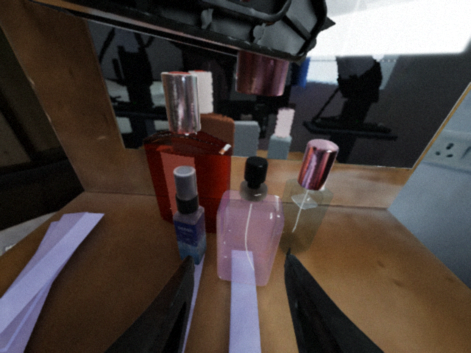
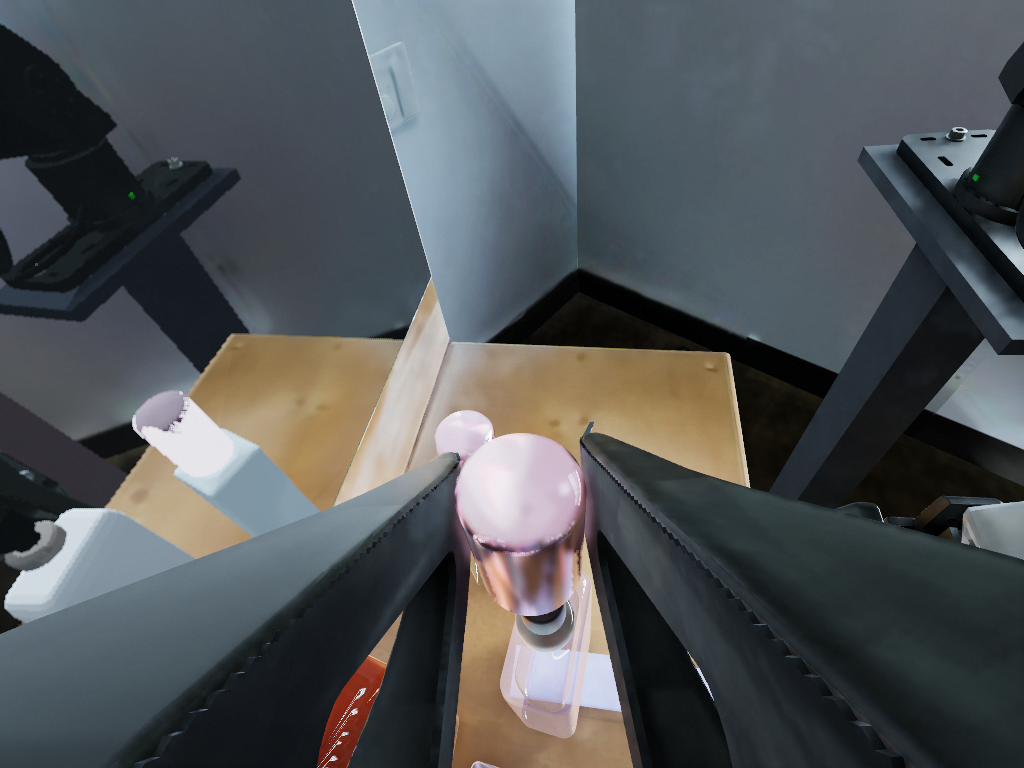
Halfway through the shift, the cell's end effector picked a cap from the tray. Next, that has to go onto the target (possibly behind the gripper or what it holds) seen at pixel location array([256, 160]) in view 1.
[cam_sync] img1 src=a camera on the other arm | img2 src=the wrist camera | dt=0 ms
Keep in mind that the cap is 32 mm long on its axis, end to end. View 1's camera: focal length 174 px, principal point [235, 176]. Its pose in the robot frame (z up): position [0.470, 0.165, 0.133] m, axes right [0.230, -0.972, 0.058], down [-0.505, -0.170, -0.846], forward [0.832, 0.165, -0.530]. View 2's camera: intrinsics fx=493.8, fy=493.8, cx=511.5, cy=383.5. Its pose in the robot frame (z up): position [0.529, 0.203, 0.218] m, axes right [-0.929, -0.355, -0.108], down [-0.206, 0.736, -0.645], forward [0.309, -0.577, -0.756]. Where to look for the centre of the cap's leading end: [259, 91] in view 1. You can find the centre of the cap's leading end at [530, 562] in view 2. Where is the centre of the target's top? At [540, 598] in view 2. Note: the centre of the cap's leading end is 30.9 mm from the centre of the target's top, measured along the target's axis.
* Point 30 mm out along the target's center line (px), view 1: [266, 94]
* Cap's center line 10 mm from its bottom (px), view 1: [262, 62]
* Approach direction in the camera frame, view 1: [-0.06, 0.85, 0.53]
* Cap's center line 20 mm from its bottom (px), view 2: [523, 516]
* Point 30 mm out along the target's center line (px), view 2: [530, 548]
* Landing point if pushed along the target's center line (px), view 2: [541, 611]
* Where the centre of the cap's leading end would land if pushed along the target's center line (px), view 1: [251, 160]
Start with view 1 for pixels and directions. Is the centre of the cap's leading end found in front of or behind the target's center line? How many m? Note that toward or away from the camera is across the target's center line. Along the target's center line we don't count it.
0.0009 m in front
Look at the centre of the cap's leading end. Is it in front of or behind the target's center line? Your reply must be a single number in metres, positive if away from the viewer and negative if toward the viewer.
-0.0009
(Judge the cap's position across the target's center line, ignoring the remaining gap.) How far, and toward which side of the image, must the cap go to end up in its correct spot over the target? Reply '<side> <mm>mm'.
right 2.9mm
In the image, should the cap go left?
No
